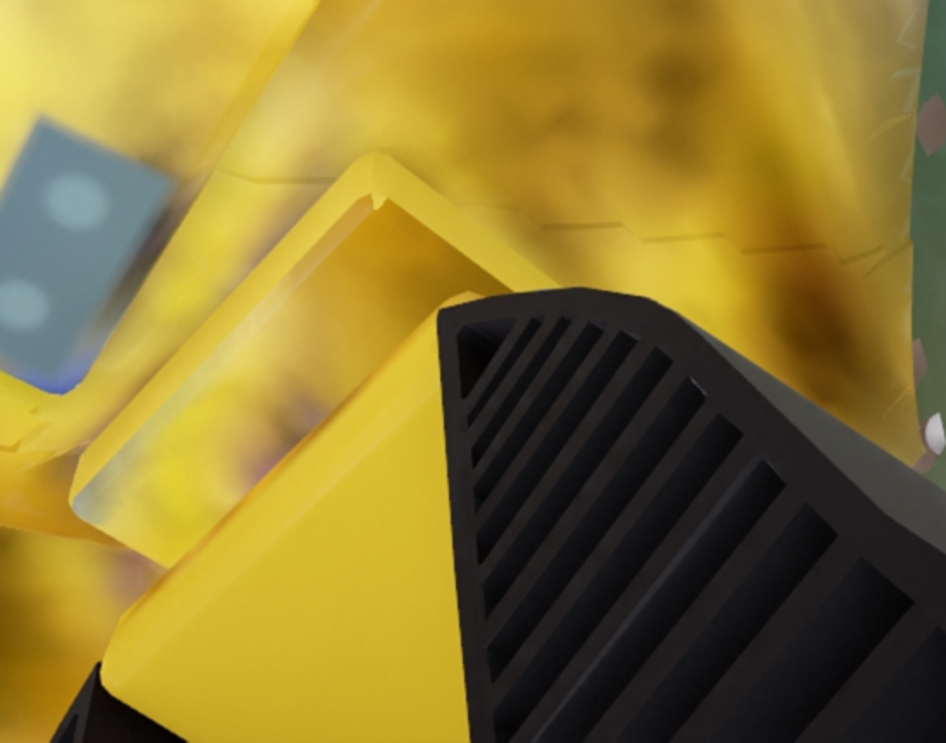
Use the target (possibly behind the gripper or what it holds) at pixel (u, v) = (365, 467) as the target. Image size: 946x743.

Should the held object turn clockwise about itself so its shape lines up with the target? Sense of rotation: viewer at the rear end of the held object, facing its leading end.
yes
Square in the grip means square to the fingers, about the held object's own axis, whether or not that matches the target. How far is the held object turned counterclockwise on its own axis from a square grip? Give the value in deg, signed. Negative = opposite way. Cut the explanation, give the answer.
-1
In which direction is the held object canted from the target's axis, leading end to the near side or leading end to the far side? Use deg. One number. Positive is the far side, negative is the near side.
0
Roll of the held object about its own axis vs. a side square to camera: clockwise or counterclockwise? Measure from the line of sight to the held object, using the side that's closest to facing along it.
clockwise
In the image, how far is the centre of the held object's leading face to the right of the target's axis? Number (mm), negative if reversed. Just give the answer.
7
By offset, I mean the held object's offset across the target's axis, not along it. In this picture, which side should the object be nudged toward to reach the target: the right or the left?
It should be nudged toward the left.
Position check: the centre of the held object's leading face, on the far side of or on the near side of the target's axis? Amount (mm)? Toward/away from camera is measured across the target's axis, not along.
near side, 3 mm
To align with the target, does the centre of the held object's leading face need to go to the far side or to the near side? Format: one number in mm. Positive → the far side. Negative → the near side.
3
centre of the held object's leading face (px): (459, 591)
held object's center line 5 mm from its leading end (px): (451, 644)
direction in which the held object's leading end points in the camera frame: [0.13, -0.58, 0.81]
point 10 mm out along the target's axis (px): (360, 554)
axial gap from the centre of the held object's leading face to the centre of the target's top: 17 mm
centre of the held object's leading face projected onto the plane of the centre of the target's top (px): (455, 434)
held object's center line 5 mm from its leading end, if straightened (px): (461, 645)
